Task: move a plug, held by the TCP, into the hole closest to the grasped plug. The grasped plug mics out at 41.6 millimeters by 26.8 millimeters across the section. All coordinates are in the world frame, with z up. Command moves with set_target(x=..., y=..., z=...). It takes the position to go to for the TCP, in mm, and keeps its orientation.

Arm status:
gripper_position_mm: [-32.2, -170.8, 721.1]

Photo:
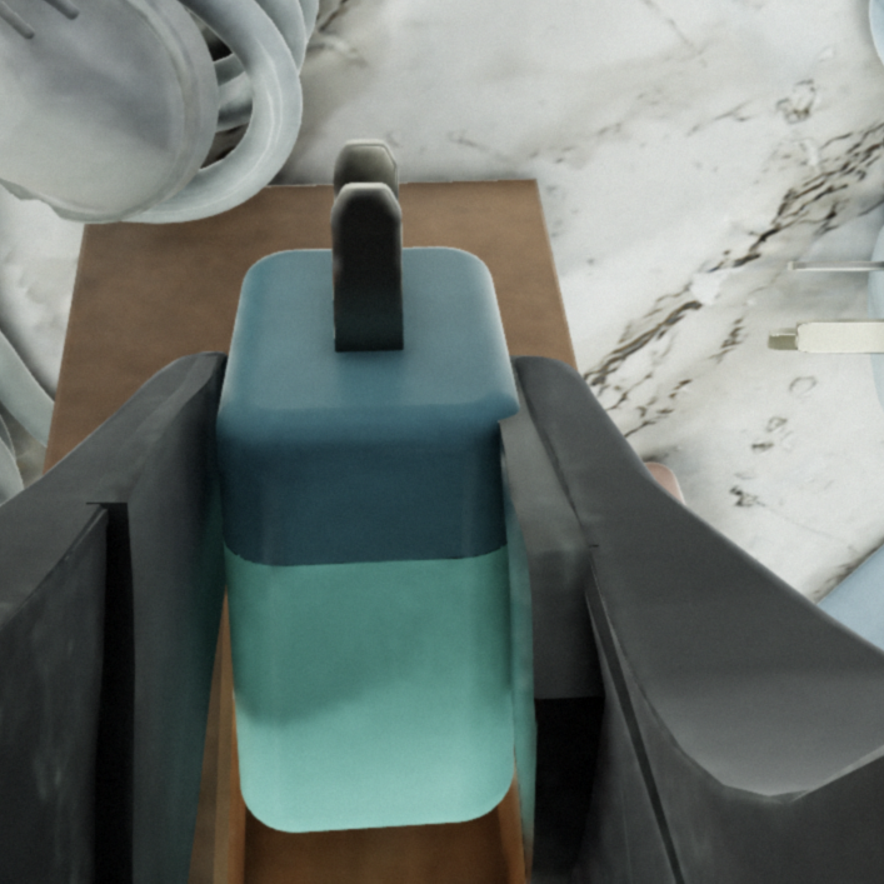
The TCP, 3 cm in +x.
set_target(x=-2.2, y=-170.8, z=721.1)
